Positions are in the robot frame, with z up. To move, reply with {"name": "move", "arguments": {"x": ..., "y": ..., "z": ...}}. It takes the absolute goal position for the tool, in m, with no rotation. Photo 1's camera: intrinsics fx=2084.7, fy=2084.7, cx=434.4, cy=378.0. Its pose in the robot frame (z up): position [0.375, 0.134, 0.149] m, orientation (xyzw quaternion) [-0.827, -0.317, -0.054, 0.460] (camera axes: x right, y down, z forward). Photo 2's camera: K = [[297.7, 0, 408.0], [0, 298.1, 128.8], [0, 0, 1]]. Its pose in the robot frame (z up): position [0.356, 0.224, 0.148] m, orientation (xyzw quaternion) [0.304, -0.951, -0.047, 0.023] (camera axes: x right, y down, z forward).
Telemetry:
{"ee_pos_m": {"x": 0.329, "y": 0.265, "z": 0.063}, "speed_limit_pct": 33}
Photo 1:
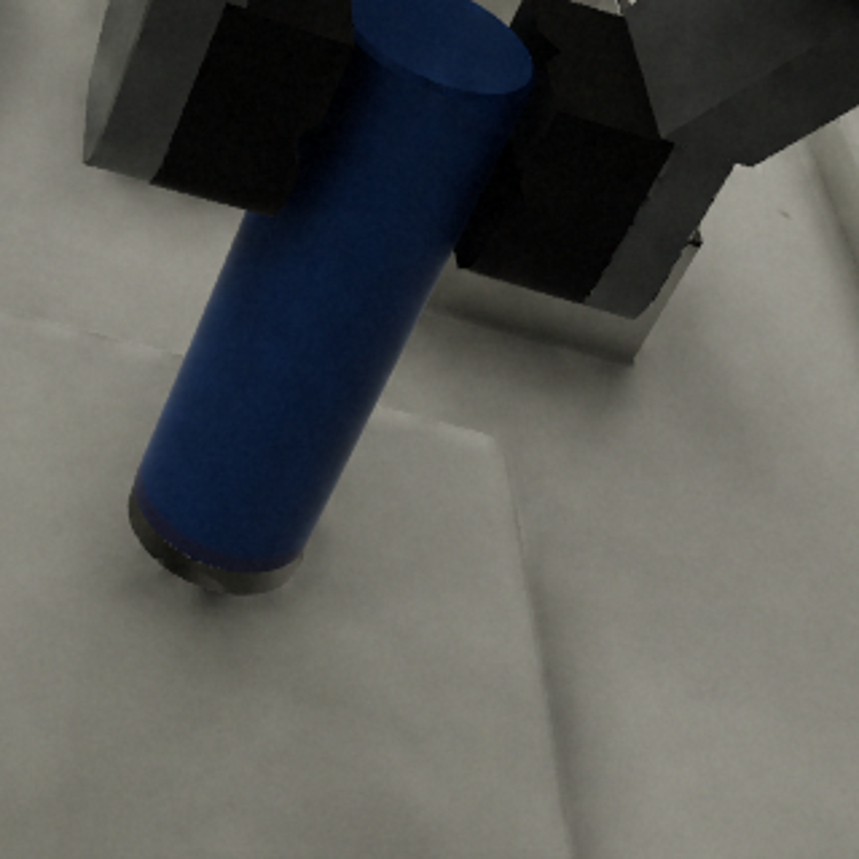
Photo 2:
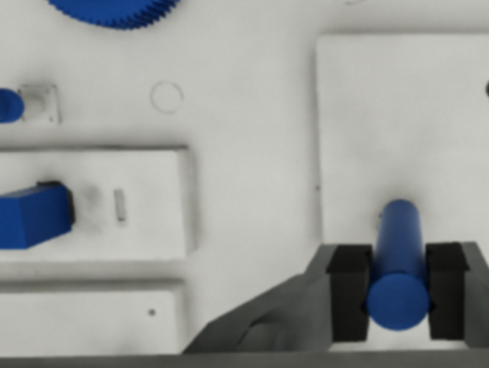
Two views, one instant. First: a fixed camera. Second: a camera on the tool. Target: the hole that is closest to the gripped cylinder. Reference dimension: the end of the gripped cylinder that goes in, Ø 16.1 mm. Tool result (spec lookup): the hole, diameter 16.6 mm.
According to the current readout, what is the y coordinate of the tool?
0.265 m
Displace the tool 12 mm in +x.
{"name": "move", "arguments": {"x": 0.341, "y": 0.265, "z": 0.063}}
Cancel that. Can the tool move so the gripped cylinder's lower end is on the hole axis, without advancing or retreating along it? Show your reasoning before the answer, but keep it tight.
Now at {"x": 0.329, "y": 0.265, "z": 0.063}
Move by {"x": -0.002, "y": 0.007, "z": 0.000}
x: 0.329 - 0.002 = 0.327
y: 0.265 + 0.007 = 0.272
z: 0.063 + 0.000 = 0.063
=> {"name": "move", "arguments": {"x": 0.327, "y": 0.272, "z": 0.063}}
